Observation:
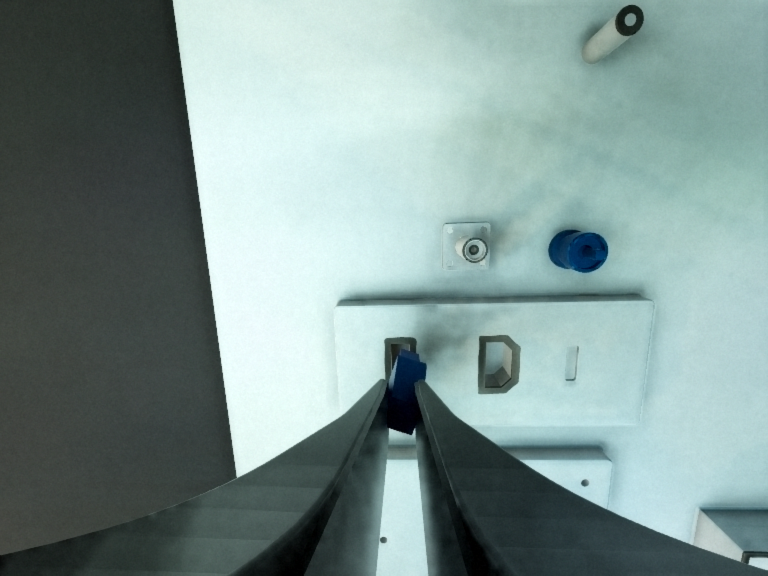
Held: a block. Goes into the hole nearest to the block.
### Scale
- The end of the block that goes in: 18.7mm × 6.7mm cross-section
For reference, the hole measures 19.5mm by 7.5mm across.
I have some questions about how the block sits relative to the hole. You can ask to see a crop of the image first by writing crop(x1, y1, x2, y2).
crop(300, 310, 440, 450)
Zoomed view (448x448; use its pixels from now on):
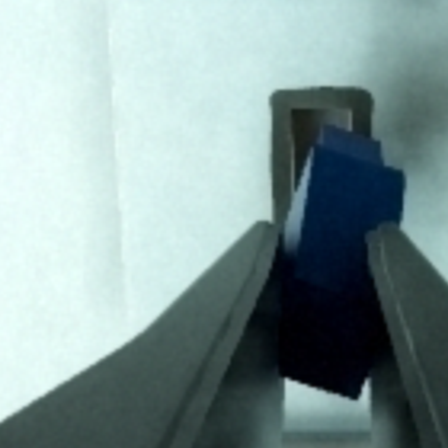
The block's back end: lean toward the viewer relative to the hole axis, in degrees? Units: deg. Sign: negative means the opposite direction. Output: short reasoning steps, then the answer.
Leading end at (327, 205)
20 mm back along its center line: (326, 305)
If it were straight, that would be at (329, 301)
The difference has a component of 3.9 px away from the viewer
At about 9.75 px/mm, that's 3.9 / 9.75 = 0.4 mm
Its back end leans asin(0.4 / 20) = 1° that way, so its leading end points toward the viewer
Answer: -1
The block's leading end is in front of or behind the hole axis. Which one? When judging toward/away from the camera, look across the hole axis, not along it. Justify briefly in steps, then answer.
Leading end at (327, 205), hole at (322, 184)
Gap along the axis ≈ 9.5 mm
Pushed straight in, it lands at (326, 169)
Its miss has a component of 14.7 px toward the viewer
Scale that way ≈ 7.78 px/mm
Offset = 14.7 / 7.78 = 1.9 mm
Answer: in front
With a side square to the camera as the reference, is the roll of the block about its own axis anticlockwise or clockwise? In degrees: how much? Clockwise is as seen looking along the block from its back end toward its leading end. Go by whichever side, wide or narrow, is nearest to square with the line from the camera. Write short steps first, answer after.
Across its leading end, its midline runs from (298, 196) to (355, 213)
Square to the camera, that would run from (297, 204) to (356, 205)
So it's rolled about 17° clockwise
Answer: clockwise, 17°
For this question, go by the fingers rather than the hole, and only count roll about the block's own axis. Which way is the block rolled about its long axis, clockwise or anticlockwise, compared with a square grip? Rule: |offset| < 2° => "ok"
clockwise
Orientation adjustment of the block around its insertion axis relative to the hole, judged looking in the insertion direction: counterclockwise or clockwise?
counterclockwise
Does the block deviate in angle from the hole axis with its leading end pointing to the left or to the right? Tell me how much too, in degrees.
right, 1°
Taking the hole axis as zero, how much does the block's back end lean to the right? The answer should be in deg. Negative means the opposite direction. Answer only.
-1
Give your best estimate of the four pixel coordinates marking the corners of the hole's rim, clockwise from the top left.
(289, 108), (352, 107), (355, 258), (293, 258)
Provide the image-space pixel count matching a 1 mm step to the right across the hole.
8.3
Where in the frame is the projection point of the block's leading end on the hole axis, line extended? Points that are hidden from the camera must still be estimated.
(323, 220)
